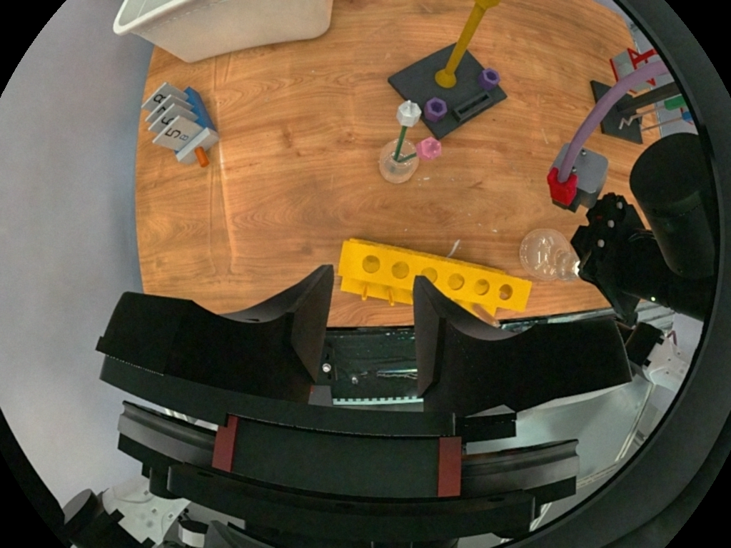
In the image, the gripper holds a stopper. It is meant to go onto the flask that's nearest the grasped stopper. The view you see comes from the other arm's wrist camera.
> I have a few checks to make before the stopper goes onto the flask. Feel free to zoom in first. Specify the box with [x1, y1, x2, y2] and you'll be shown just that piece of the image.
[500, 210, 600, 310]
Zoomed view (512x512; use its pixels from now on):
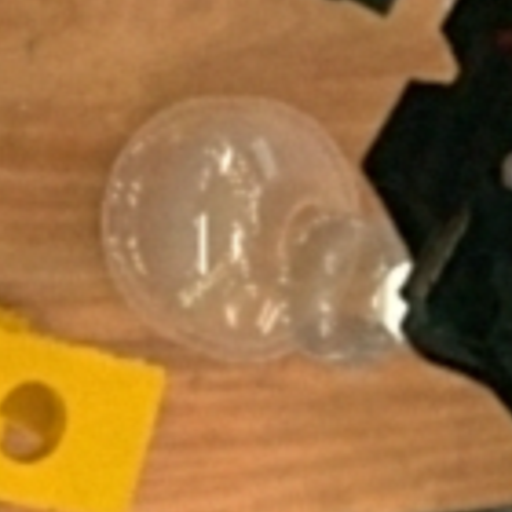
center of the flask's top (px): (318, 245)
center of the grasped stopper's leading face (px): (333, 287)
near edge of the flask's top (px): (277, 235)
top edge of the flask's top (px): (328, 189)
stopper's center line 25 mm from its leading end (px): (392, 298)
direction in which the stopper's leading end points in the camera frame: [0.05, -0.12, 0.99]
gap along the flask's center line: 14.5 mm
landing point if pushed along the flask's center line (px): (302, 279)

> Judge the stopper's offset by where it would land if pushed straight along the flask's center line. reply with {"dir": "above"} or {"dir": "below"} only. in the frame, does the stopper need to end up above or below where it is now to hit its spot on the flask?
{"dir": "above"}

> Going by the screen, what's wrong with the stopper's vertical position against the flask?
It's low

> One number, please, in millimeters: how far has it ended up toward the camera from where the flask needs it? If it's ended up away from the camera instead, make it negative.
+3.3 mm
